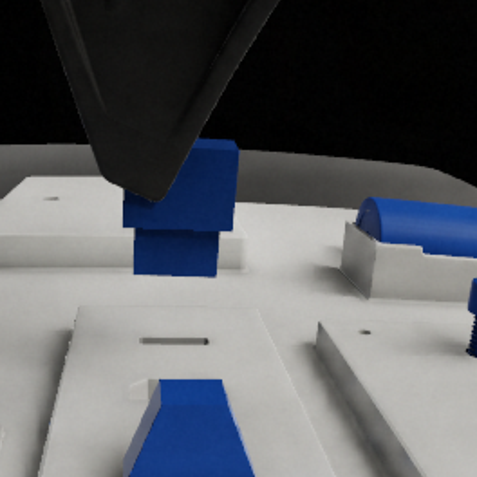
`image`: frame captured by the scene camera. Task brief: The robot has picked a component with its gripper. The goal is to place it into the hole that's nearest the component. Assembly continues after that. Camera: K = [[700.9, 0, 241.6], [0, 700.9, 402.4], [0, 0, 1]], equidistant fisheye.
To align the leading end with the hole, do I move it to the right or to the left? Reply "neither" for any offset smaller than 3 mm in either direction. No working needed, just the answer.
neither
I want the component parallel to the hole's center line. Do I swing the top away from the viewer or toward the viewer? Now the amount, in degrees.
away, 4°
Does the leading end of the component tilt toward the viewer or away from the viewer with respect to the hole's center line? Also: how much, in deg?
away, 4°
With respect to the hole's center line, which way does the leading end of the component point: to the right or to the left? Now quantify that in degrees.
left, 1°
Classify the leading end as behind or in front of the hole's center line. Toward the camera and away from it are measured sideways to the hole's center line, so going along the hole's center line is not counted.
behind
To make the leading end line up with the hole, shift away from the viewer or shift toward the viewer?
toward
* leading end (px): (174, 269)
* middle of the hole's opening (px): (175, 388)
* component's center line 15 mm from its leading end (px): (178, 198)
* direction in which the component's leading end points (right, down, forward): [-0.09, 0.86, 0.50]
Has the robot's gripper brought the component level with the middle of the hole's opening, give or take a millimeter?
no
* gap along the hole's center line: 23.1 mm
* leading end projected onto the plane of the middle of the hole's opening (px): (170, 373)
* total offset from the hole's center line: 7.7 mm
